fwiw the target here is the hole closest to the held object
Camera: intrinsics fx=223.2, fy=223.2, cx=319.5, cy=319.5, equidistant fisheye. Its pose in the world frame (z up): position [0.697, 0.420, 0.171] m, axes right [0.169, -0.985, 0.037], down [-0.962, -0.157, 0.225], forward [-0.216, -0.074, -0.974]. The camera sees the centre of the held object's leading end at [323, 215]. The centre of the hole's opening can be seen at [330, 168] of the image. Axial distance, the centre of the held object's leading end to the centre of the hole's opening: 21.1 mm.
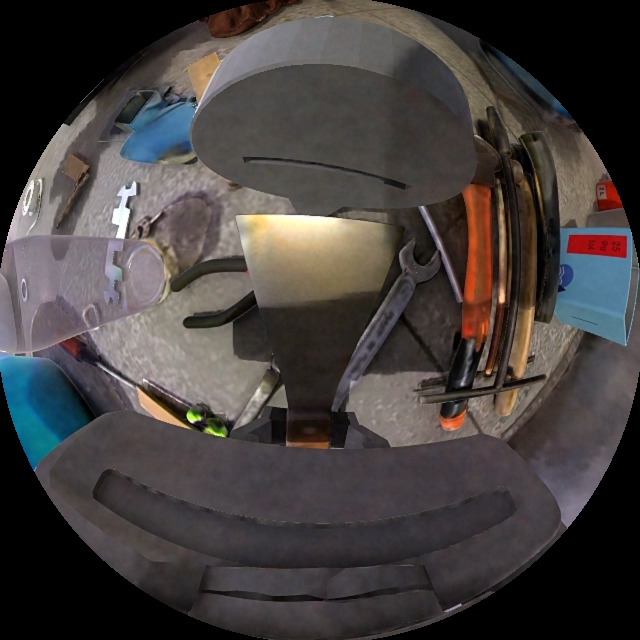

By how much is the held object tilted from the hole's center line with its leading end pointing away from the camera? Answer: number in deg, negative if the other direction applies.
-12.6
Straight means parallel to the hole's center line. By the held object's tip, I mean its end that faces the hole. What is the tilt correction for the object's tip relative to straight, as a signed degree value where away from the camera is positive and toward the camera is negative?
+12.6°
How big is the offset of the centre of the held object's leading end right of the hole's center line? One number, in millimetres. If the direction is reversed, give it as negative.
0.1
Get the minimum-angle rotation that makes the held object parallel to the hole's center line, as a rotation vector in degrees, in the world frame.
[-1, 12, -4]
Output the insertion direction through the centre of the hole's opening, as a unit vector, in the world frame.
[1.00, 0.04, 0.00]
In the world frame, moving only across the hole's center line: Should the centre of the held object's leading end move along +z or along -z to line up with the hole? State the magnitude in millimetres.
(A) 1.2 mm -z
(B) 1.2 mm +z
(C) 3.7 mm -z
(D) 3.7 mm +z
C
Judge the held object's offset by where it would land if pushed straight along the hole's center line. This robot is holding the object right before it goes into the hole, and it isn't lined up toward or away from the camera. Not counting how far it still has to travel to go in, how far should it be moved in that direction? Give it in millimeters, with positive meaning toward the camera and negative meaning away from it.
-3.7 mm
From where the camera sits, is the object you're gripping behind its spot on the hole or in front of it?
In front
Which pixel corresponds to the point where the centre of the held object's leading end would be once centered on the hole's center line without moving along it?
[323, 218]
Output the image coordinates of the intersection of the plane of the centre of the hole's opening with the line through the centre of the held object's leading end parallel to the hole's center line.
[331, 163]
